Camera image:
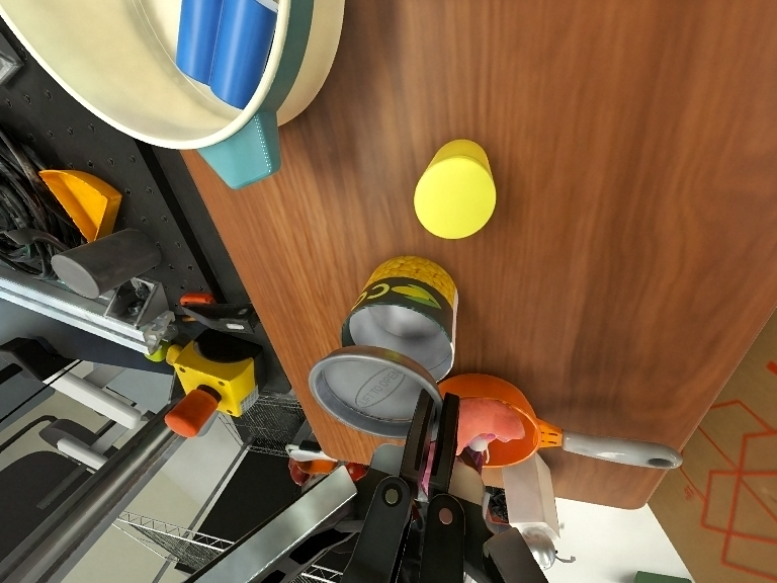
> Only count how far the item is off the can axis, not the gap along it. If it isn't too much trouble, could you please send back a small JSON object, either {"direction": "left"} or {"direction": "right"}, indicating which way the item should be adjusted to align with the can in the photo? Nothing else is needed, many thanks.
{"direction": "right"}

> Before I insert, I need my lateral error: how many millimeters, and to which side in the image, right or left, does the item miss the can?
2.5 mm, left

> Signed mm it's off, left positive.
2.5 mm

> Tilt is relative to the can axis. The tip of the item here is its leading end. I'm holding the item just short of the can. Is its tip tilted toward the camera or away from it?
Toward the camera.

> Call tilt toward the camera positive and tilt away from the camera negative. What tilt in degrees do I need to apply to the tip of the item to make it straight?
-6°
